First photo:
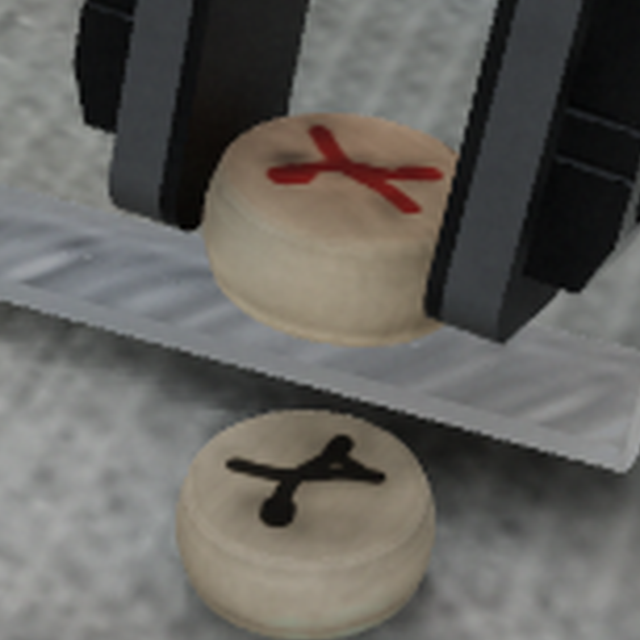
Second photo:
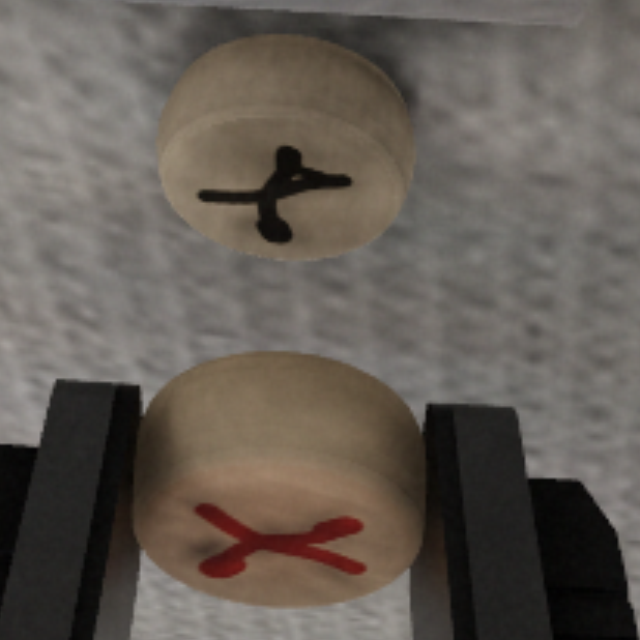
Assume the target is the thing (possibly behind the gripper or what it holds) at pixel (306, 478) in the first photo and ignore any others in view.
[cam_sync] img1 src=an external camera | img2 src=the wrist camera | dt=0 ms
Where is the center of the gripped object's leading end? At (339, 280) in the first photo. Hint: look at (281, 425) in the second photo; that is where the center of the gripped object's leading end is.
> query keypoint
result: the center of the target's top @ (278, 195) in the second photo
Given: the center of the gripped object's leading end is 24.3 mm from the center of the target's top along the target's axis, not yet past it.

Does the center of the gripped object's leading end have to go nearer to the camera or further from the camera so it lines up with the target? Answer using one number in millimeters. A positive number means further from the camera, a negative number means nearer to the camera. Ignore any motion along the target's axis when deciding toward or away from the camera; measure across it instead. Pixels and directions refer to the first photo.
1
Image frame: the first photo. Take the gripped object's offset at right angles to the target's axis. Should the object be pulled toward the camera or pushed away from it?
pushed
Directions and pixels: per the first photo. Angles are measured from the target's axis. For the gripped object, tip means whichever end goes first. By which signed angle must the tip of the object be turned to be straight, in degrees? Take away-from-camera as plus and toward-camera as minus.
+3°
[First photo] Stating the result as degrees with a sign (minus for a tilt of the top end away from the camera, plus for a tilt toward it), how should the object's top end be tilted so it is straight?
+3°
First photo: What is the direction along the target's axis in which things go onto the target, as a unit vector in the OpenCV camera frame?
[-0.03, 0.80, 0.60]
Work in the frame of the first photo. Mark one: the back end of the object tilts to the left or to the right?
right
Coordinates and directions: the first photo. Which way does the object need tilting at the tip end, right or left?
Right
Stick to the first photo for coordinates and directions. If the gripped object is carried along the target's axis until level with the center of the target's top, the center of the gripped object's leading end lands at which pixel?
(331, 488)
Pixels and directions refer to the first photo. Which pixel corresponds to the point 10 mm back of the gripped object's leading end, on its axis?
(353, 183)
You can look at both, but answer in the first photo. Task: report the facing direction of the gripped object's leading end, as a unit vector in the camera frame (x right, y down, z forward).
[-0.13, 0.82, 0.56]
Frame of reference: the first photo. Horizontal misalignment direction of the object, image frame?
right
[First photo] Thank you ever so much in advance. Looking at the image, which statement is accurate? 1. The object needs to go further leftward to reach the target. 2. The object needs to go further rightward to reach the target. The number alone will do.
1
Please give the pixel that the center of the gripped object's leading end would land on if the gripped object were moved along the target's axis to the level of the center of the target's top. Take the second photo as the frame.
(307, 199)
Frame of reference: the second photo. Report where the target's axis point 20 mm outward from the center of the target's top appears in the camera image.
(254, 376)
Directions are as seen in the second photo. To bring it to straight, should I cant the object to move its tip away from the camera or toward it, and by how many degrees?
Tip toward the camera, 5°
